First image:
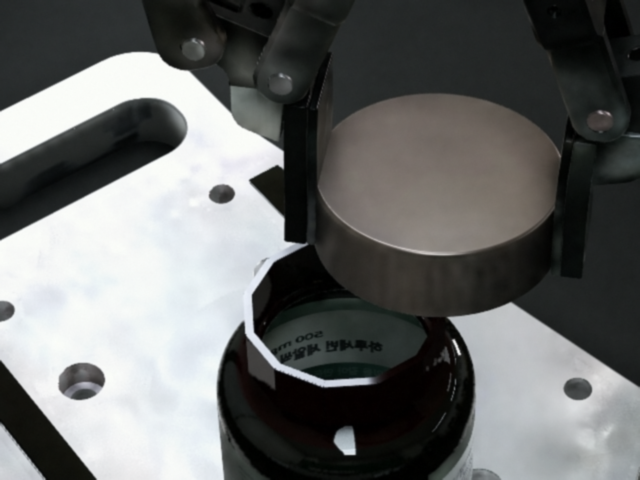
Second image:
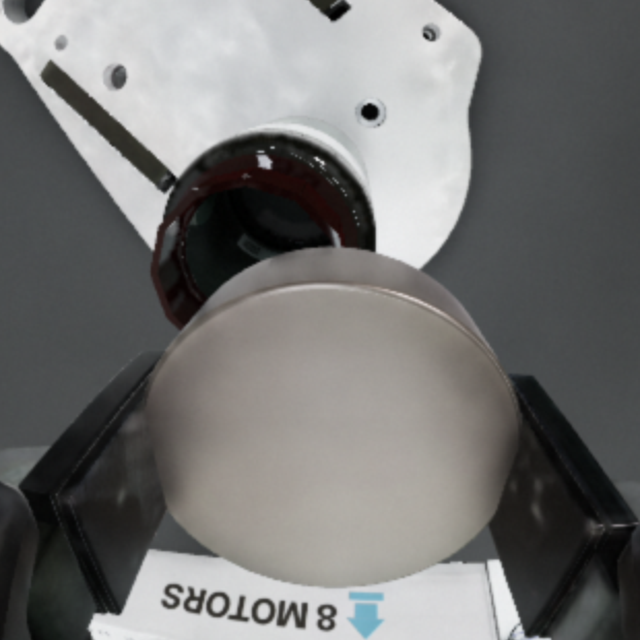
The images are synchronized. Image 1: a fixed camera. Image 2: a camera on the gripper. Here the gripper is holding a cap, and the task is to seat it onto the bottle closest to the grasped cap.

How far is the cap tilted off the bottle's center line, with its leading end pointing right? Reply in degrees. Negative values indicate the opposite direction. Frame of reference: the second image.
1
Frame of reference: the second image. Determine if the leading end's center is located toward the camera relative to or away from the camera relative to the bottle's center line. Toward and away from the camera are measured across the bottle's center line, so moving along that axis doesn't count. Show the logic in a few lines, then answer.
The second image: leading end at (332, 405), bottle at (245, 279)
The first image: leading end at (436, 232), bottle at (343, 307)
Let g be the gap along the axis, d the offset away from the second image's camera, and s the offset to the right in the second image
s ≈ 23.2 mm
In the second image it looks 11.9 mm out along the axis: 0.44 g + 0.87 d - 0.21 s = 11.9
In the first image it looks 16.0 mm out along the axis: 0.65 g - 0.69 d - 0.32 s = 16.0
Solving: g = 36.8 mm, d = 0.7 mm
=> Away
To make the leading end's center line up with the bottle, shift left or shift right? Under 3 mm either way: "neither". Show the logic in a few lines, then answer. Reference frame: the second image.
Leading end at (332, 405), bottle at (245, 279)
Gap along the axis ≈ 36.8 mm
Pushed straight on, it lands at (339, 308)
Its miss has a component of 98.7 px right
Scale that way ≈ 4.25 px/mm
Offset = 98.7 / 4.25 = 23.2 mm
=> Left
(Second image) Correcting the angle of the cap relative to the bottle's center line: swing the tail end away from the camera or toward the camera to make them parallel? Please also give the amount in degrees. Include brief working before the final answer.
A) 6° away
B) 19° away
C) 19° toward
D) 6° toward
Leading end at (332, 405)
10 mm back along its center line: (330, 440)
If it were straight, that would be at (329, 446)
The difference has a component of 5.3 px toward the camera
At about 4.87 px/mm, that's 5.3 / 4.87 = 1.1 mm
Its tail end leans asin(1.1 / 10) = 6° that way, so its leading end points away from the camera
=> A
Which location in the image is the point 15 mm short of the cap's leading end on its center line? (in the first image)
(438, 180)
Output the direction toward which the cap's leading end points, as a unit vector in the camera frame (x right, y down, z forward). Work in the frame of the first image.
[0.00, 0.75, 0.67]
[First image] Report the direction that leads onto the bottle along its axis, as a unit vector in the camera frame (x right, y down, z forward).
[0.02, 0.67, 0.74]
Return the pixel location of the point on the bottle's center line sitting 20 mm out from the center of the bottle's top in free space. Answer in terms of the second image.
(224, 319)
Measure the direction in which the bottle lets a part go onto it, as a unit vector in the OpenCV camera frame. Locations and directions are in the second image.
[0.05, -0.53, 0.85]
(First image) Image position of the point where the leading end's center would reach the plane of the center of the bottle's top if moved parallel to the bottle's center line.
(434, 338)
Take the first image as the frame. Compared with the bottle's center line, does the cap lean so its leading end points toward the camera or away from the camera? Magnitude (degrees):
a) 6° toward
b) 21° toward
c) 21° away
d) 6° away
a
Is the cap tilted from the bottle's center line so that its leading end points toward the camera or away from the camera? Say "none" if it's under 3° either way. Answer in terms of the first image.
Toward
